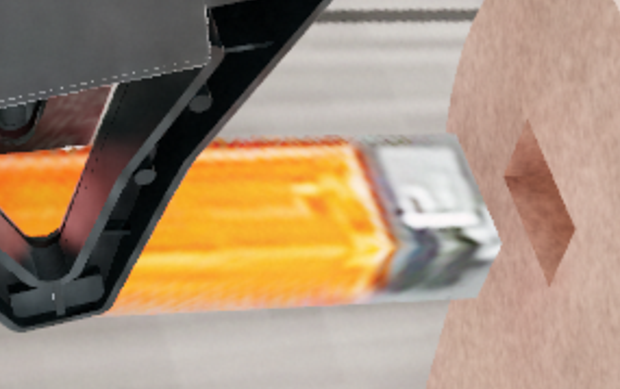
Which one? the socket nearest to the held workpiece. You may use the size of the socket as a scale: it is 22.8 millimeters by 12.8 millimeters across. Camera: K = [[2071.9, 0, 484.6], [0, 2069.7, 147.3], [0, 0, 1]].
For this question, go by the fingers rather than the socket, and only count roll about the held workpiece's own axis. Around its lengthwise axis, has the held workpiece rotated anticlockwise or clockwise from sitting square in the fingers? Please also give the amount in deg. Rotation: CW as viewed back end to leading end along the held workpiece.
anticlockwise, 1°
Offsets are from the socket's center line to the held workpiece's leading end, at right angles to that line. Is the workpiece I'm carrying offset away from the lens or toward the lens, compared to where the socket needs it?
It's offset toward the lens.
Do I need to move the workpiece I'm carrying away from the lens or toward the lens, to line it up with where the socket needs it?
I need to move it away from the lens.
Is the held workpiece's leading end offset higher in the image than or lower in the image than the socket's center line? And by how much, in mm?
lower, 1.6 mm
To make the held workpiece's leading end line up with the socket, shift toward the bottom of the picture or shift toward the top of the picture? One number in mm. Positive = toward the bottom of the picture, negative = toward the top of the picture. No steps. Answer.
-1.6
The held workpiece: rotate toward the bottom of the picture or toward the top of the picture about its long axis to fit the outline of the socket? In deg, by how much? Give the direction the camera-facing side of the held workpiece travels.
0°
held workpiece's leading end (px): x=466, y=215
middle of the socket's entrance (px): x=538, y=201
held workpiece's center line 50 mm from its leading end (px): x=135, y=225
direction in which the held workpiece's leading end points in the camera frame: [0.90, -0.01, 0.43]
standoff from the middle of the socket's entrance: 12.5 mm
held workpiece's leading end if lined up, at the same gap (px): x=461, y=204
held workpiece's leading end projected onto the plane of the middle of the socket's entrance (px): x=542, y=212
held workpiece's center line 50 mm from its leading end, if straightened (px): x=133, y=225
